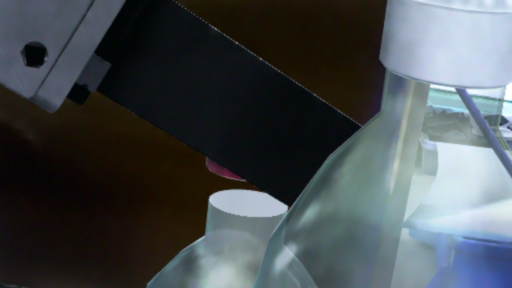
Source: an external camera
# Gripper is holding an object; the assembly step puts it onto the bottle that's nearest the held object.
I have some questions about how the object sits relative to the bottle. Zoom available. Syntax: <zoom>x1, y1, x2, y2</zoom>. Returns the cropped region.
<zoom>170, 110, 310, 250</zoom>
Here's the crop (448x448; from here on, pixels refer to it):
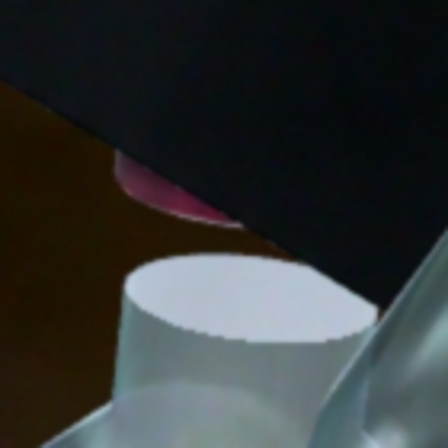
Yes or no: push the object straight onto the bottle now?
No. Swing the object's rear end 4° to the near side, pivoting on its leading end. Move the object 6.3 mm to the near side. Then guide it straight on.
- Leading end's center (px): [257, 196]
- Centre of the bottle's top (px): [251, 297]
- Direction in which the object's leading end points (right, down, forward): [-0.10, 0.97, 0.22]
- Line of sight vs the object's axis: 76°
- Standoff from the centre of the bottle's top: 7.1 mm
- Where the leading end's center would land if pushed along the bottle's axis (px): [248, 272]
